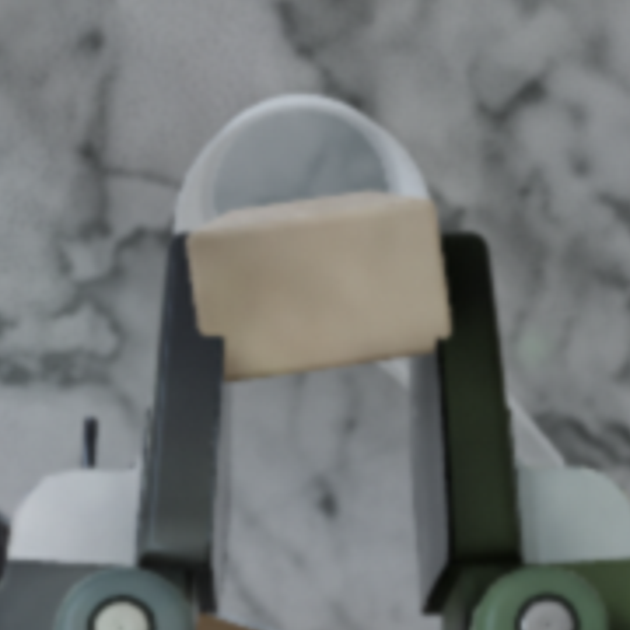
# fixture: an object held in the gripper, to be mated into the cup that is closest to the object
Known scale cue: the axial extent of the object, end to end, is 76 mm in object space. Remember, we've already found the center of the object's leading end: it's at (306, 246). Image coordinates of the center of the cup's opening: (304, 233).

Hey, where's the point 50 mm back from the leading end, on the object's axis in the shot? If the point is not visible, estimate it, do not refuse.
(314, 271)
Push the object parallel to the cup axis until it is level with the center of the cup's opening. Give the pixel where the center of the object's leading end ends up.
(305, 231)
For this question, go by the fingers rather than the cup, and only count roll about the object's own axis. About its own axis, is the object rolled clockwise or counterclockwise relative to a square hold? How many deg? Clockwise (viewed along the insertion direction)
counterclockwise, 9 degrees
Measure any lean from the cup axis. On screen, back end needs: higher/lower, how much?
Lower, 8°
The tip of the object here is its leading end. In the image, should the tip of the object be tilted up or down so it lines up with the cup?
up
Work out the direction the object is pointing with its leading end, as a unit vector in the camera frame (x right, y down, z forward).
[0.08, 0.09, 0.99]
